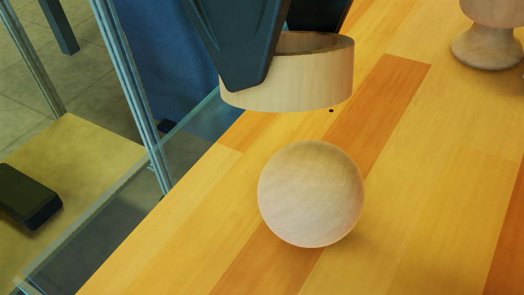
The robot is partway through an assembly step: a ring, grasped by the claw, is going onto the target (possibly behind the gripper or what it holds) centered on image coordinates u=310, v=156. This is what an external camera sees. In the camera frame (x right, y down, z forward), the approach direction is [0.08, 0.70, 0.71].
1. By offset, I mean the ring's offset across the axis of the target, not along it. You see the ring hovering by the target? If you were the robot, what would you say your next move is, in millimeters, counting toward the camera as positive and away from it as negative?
+4 mm
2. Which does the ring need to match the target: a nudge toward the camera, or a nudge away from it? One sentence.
It needs a nudge toward the camera.
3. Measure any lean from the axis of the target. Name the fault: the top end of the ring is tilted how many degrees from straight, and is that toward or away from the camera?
22 degrees away from the camera
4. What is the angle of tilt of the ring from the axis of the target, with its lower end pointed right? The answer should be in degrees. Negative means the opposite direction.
-1
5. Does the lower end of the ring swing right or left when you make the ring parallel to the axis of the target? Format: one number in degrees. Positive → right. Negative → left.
+1
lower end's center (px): (285, 91)
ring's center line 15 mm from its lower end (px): (285, 43)
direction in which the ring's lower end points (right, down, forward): [0.04, 0.91, 0.40]
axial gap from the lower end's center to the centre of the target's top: 26 mm
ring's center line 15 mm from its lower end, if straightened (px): (283, 50)
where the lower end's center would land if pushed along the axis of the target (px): (288, 148)
